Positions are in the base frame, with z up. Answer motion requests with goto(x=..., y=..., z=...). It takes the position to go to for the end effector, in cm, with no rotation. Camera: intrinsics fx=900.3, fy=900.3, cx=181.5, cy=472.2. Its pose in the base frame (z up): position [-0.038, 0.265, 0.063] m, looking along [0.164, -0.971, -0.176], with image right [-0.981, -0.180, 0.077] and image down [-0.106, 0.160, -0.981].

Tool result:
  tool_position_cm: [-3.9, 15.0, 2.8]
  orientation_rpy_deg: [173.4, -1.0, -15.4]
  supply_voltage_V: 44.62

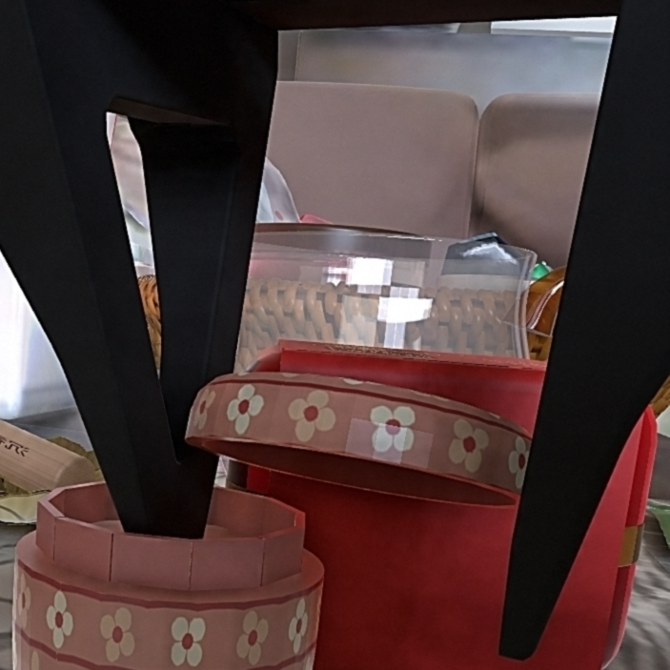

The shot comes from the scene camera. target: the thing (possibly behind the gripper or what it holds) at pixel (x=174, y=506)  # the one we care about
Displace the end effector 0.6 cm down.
goto(x=-3.9, y=15.0, z=2.2)
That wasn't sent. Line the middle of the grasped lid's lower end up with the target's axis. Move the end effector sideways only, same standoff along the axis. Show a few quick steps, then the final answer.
Now at [-3.9, 15.0, 2.8]
Move by [2.5, -0.9, 0.0]
x: -3.9 + 2.5 = -1.4
y: 15.0 - 0.9 = 14.1
z: 2.8 + 0.0 = 2.8
Answer: goto(x=-1.4, y=14.1, z=2.8)
